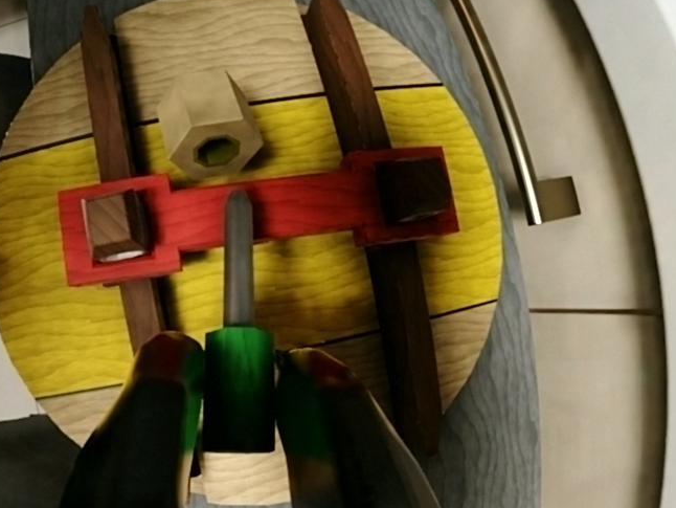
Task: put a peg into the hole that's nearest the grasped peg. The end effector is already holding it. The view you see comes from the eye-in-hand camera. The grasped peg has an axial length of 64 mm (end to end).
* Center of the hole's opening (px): x=216, y=151
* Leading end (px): x=237, y=192
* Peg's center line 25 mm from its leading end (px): x=238, y=281
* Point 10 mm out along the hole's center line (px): x=224, y=179
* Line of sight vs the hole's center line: 51°
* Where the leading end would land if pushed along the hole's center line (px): x=223, y=144
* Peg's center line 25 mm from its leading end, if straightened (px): x=263, y=278
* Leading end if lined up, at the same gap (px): x=230, y=198

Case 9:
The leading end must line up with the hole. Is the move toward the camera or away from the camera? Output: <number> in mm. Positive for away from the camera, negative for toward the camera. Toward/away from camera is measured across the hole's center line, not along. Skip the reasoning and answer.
2

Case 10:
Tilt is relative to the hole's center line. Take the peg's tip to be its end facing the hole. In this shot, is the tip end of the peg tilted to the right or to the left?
It's tilted to the right.

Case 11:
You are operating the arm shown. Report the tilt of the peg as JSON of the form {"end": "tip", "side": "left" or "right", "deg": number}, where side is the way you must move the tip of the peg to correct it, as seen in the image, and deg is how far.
{"end": "tip", "side": "left", "deg": 13}
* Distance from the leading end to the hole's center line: 3 mm
